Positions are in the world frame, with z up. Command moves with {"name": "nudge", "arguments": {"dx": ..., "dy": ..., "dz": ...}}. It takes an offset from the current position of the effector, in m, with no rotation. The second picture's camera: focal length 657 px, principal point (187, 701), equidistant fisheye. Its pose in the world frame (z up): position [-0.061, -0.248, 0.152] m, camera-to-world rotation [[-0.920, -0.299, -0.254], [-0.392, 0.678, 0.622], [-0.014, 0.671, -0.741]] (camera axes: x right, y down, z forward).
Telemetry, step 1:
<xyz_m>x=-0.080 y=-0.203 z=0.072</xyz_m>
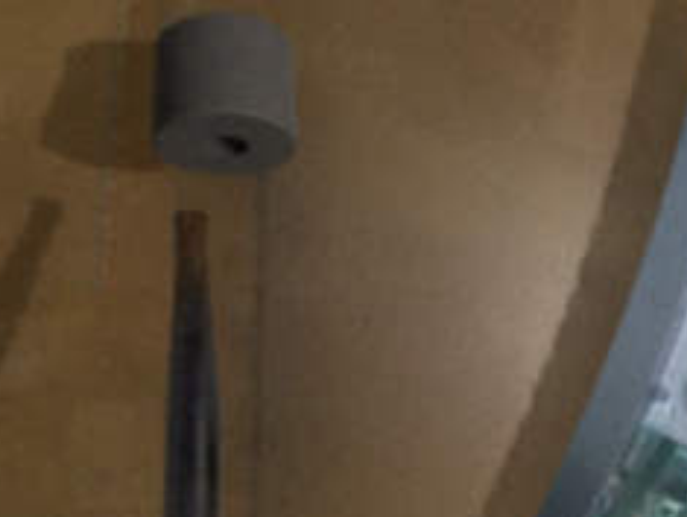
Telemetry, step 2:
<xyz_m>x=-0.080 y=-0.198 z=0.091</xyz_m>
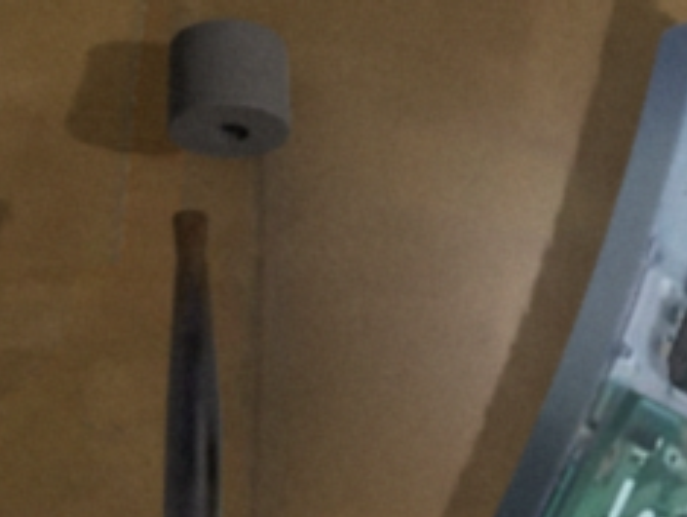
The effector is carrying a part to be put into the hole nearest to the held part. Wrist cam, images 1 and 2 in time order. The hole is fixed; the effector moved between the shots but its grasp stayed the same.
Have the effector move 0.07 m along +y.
{"name": "nudge", "arguments": {"dx": 0.000, "dy": 0.070, "dz": 0.000}}
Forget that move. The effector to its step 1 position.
{"name": "nudge", "arguments": {"dx": 0.000, "dy": -0.005, "dz": -0.019}}
